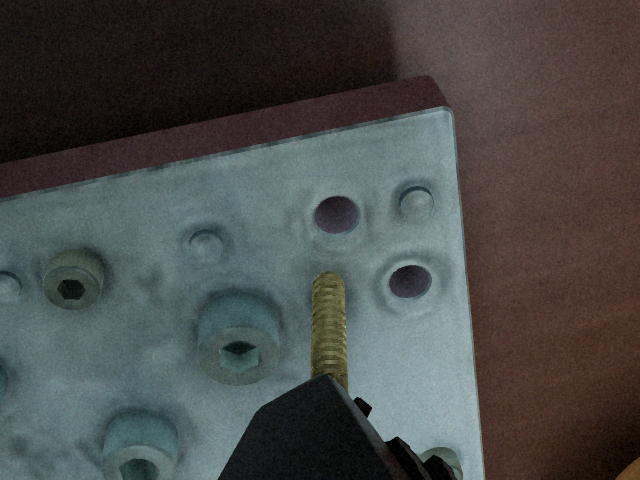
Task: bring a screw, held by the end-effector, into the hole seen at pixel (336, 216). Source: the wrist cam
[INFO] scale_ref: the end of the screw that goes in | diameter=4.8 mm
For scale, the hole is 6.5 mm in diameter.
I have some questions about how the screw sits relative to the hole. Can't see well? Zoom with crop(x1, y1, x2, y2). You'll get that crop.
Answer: crop(180, 150, 420, 390)
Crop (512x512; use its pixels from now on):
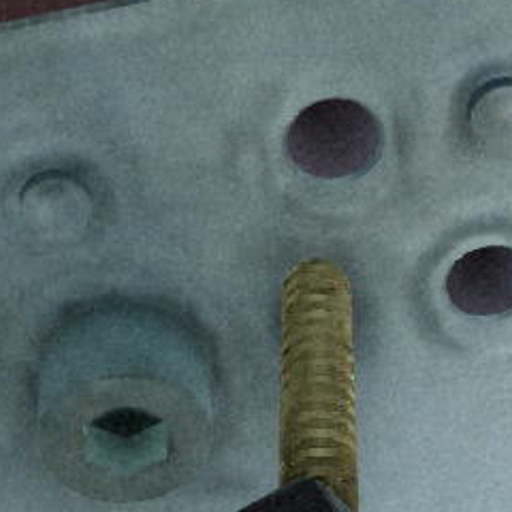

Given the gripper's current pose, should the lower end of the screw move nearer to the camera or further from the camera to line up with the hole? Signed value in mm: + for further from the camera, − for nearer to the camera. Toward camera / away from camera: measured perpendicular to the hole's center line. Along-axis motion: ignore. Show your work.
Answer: Leading end at (316, 277), hole at (333, 142)
Gap along the axis ≈ 3.6 mm
Pushed straight in, it lands at (311, 247)
Its miss has a component of 98.9 px further from the camera
Scale that way ≈ 11.58 px/mm
Offset = 98.9 / 11.58 = 8.5 mm
Answer: -8.5

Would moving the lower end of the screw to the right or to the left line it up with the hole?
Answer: Right

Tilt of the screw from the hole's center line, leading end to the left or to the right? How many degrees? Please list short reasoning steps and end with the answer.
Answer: Leading end at (316, 277)
10 mm back along its center line: (318, 373)
If it were straight, that would be at (333, 368)
The difference has a component of 16.4 px to the left
At about 15.2 px/mm, that's 16.4 / 15.2 = 1.1 mm
Its back end leans asin(1.1 / 10) = 6° that way, so its leading end points to the right
Answer: 6° right
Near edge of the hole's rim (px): (326, 102)
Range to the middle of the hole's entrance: 11.4 cm
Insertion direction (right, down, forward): [-0.10, -0.55, 0.83]
